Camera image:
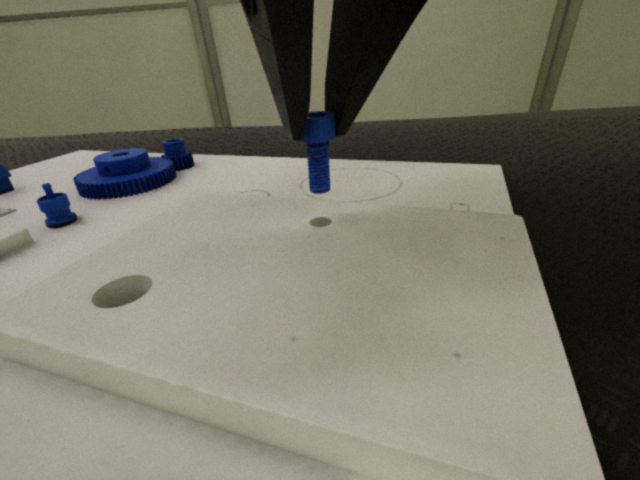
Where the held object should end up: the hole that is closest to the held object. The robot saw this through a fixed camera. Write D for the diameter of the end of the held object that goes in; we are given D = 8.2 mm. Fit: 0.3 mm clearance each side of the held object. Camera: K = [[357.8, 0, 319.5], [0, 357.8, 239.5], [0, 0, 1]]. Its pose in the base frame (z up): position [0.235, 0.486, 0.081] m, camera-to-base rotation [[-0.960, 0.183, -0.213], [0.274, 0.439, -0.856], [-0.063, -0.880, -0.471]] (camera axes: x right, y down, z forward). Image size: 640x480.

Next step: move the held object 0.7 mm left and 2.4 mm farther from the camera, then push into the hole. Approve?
Not yet. That move goes the wrong way. Swing the held object's upper end 3 degrees farther from the camera, pivoting on its lower end. Shift the held object 0.7 mm left and 2.4 mm closer to the camera. Then push it straight in.
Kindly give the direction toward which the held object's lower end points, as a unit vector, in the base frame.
[0.00, -0.06, -1.00]
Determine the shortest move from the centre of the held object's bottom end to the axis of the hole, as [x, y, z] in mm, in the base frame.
[1.2, 2.1, 0.0]
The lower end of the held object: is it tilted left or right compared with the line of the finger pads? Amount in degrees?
3 degrees right
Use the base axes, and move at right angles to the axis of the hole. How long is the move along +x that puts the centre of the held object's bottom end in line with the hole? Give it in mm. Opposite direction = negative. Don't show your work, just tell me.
1.2
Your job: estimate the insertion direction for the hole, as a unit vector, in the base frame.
[0.00, 0.00, -1.00]
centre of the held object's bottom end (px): (319, 189)
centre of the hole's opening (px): (320, 221)
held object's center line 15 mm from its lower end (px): (317, 151)
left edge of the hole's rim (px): (309, 222)
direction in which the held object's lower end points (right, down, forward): [0.05, 0.85, 0.52]
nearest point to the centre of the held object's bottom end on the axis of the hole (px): (318, 191)
